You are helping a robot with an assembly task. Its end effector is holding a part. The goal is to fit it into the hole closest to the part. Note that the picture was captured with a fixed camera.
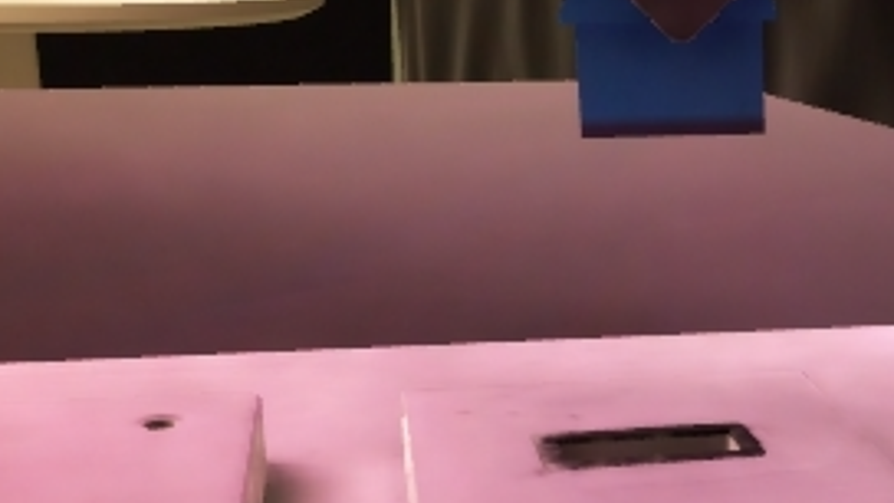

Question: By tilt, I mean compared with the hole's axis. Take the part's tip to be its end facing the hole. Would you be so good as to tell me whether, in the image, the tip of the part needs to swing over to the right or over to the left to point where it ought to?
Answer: It needs to swing 3° over to the left.
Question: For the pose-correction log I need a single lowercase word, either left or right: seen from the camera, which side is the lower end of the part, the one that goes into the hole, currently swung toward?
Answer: right
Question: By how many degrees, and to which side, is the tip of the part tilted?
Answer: 3° to the right
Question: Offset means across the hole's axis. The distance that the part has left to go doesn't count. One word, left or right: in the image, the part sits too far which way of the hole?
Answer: right
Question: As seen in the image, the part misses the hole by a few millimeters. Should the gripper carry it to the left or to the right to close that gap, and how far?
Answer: To the left, 2.3 mm
